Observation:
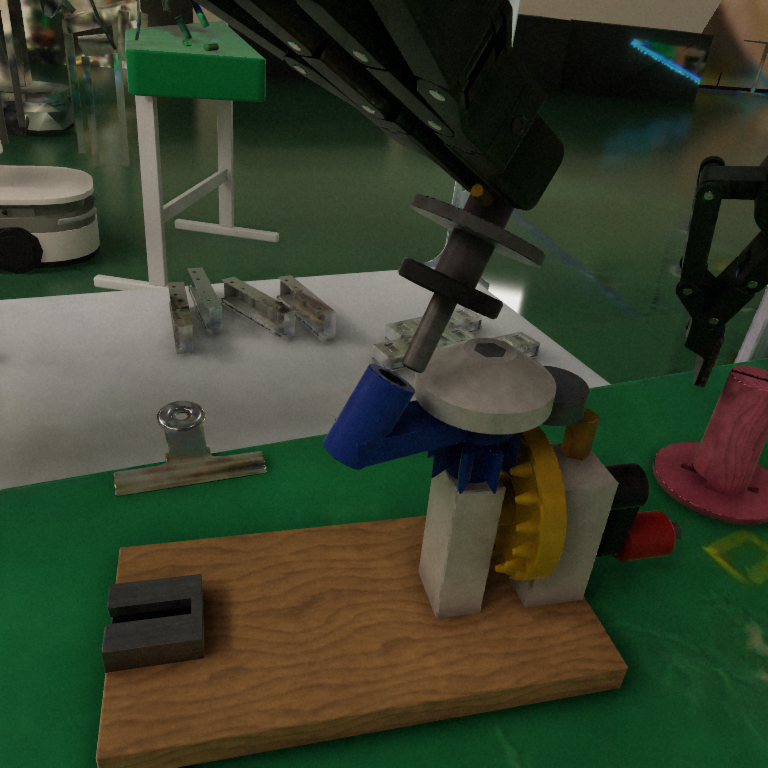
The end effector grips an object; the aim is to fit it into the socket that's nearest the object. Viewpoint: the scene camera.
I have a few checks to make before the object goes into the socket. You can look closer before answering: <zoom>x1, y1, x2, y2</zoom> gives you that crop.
<zoom>340, 260, 510, 430</zoom>
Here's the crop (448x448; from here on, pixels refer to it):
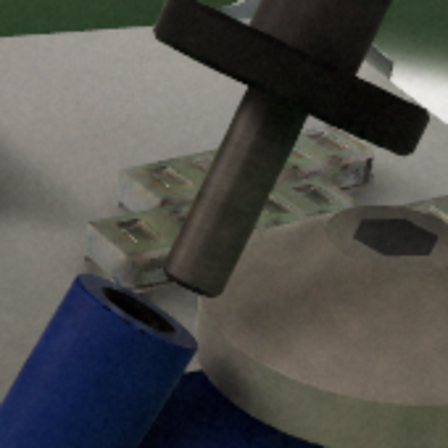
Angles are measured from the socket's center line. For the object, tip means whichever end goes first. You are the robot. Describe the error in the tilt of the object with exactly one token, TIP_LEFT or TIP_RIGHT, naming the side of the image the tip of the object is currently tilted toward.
TIP_RIGHT
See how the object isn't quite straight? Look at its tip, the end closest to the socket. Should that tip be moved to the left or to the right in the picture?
Left
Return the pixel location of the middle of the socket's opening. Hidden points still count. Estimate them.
(138, 311)
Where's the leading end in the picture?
(189, 286)
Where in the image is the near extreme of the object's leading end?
(187, 290)
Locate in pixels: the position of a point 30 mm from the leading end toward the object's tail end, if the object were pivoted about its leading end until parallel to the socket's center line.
(316, 68)
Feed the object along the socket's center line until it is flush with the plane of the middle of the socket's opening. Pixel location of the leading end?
(168, 321)
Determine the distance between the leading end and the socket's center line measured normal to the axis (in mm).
5.1 mm
